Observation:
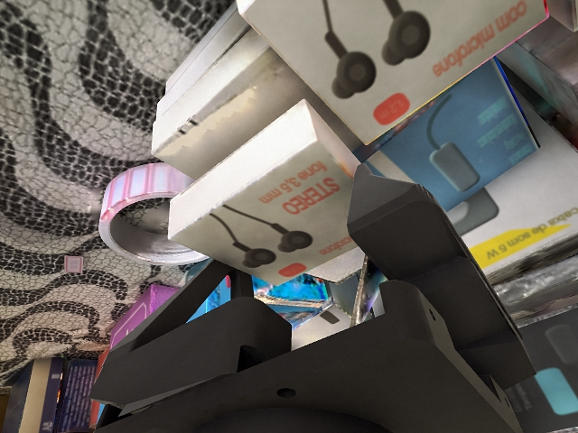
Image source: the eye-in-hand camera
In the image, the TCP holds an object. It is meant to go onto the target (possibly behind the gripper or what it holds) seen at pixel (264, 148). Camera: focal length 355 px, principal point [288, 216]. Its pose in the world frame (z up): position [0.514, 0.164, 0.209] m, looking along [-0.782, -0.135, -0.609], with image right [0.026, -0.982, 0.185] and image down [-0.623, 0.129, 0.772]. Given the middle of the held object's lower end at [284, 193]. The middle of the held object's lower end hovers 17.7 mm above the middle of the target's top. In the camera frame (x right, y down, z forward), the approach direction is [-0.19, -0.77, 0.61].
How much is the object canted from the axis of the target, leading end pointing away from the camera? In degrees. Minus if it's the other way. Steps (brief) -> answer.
Leading end at [284, 193]
20 mm back along its center line: [290, 226]
If it were straight, that would be at [291, 225]
The difference has a component of 0.6 px farther from the camera
At about 1.3 px/mm, that's 0.6 / 1.3 = 0.5 mm
Its tail end leans asin(0.5 / 20) = 1° that way, so its leading end points closer to the camera
Answer: -1
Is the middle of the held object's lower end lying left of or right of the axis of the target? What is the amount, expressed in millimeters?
right, 4.5 mm
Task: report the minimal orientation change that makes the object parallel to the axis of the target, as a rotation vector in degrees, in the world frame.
[1, 2, 0]
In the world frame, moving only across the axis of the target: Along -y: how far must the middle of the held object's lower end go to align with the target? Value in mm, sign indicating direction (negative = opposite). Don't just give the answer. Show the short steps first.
Move right ≈ -4.5 mm, along [0.16, -0.99, 0.00]
Move farther from the camera ≈ -14.8 mm, along [-0.99, -0.16, 0.00]
y: -4.5 × -0.99 + -14.8 × -0.16 = 6.8 mm
Answer: -6.8
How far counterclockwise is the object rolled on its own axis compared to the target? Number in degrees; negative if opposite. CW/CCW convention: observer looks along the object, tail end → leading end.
-1
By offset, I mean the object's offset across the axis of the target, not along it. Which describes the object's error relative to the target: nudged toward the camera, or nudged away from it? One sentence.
It's nudged away from the camera.
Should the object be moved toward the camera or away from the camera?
toward the camera
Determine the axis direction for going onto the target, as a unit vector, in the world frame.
[0.00, 0.00, -1.00]
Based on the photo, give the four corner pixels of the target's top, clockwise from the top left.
[148, 154], [276, 37], [366, 144], [256, 217]
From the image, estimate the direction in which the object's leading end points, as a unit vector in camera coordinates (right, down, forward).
[-0.16, -0.79, 0.59]
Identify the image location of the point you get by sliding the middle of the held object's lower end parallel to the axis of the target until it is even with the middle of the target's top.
[277, 168]
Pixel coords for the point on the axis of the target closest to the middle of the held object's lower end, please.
[269, 174]
